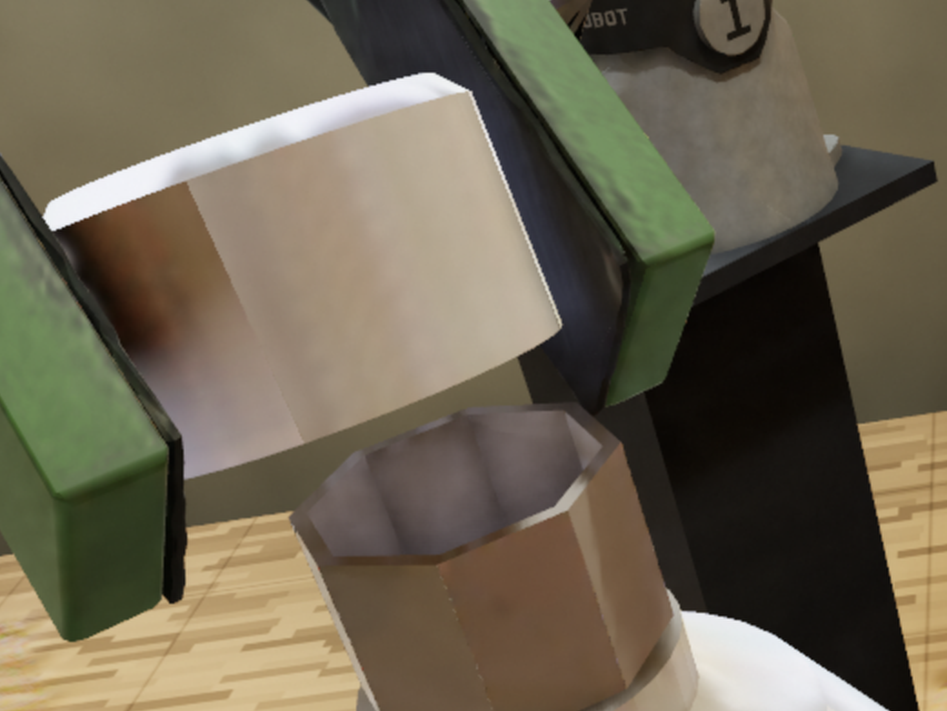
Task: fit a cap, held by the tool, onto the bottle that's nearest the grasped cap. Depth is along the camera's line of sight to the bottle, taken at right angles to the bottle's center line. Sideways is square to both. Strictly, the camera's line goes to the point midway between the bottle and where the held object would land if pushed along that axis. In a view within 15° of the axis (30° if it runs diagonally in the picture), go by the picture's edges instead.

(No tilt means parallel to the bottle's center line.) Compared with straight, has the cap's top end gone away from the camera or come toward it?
Away

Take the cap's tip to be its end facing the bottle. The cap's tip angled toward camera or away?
toward

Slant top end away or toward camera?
toward

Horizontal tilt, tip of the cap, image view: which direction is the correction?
Left

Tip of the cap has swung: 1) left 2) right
2

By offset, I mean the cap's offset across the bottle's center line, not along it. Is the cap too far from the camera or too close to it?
Too close to the camera, by 1.3 mm.

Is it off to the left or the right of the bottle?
left

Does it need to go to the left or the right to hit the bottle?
right
